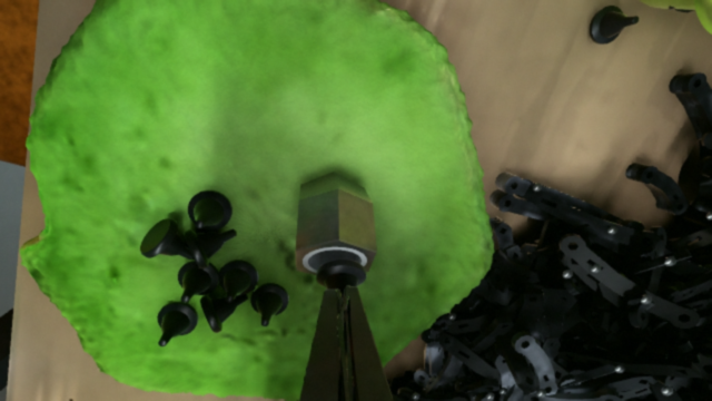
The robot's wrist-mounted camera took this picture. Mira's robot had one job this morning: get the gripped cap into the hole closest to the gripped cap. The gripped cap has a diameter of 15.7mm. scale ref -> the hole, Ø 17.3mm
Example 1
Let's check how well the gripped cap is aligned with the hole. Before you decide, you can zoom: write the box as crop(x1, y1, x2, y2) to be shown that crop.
crop(260, 200, 400, 340)
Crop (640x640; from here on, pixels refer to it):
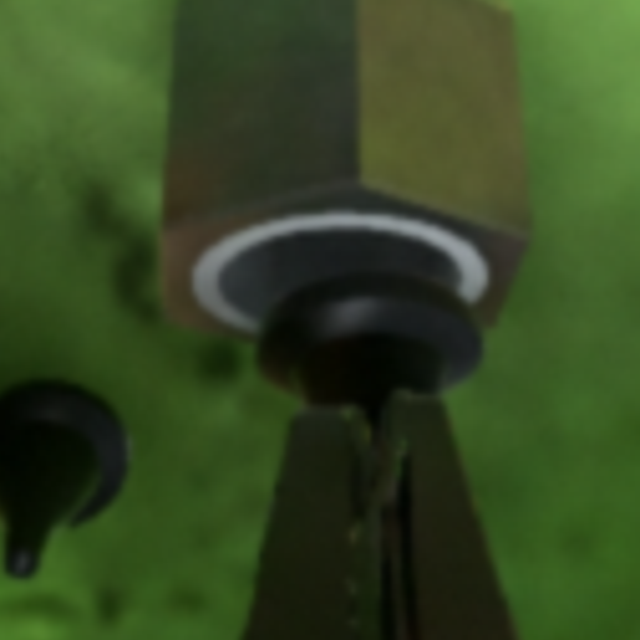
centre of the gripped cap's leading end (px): (369, 321)
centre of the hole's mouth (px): (340, 283)
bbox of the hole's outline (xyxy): [217, 226, 463, 333]
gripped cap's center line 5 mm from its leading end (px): (370, 387)
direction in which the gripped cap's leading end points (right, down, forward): [-0.05, -0.76, 0.65]
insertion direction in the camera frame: [-0.04, -0.81, 0.58]
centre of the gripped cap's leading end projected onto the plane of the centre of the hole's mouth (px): (368, 283)

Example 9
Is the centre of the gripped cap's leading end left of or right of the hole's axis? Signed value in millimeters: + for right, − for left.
2.0

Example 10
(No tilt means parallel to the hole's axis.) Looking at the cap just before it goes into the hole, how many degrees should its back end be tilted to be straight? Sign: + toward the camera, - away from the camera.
-5°
